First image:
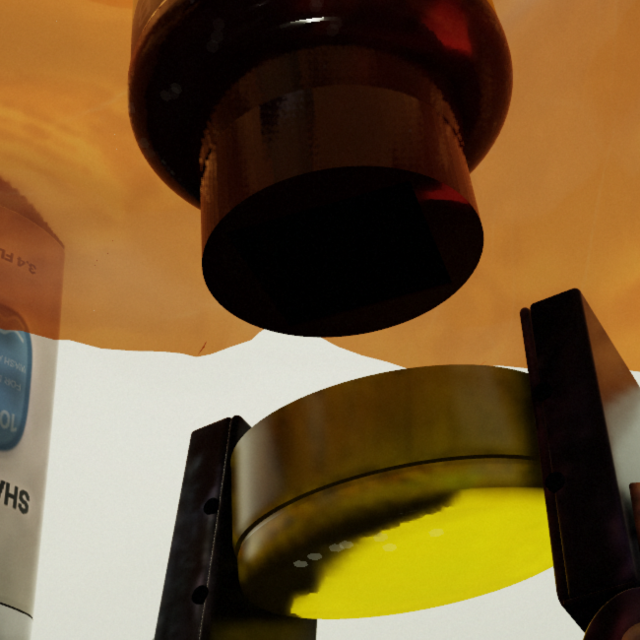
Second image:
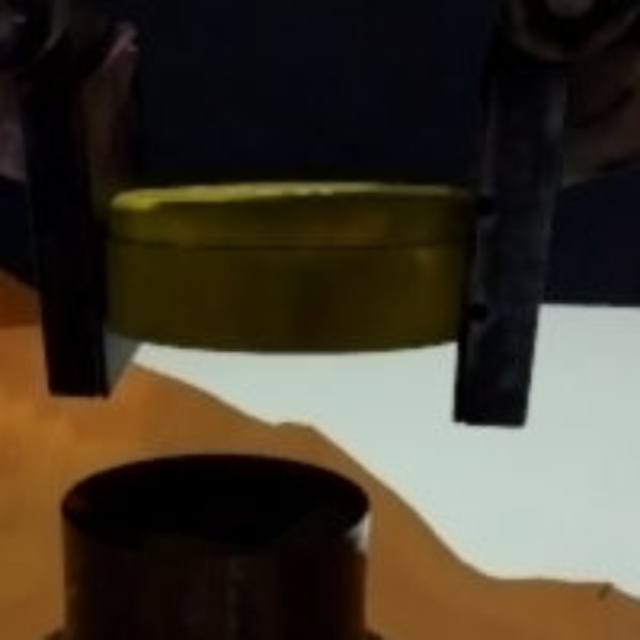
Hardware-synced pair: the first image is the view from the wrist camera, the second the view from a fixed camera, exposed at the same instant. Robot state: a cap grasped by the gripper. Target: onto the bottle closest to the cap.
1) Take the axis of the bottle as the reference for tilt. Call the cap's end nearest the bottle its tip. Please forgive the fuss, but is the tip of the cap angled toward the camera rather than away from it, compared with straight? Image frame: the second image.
Yes
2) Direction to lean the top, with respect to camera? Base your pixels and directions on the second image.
Toward the camera.
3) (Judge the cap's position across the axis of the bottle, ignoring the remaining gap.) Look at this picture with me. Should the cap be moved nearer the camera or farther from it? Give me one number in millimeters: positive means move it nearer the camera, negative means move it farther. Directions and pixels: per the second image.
+16.0 mm
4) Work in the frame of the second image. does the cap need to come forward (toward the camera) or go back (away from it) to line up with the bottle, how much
forward, 16.0 mm
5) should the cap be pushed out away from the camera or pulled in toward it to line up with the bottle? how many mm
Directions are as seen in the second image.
pulled in toward the camera, 16.0 mm
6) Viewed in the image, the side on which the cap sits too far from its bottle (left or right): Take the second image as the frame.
Right
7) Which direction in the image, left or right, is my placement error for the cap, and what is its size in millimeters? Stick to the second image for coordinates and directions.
Right, 7.6 mm
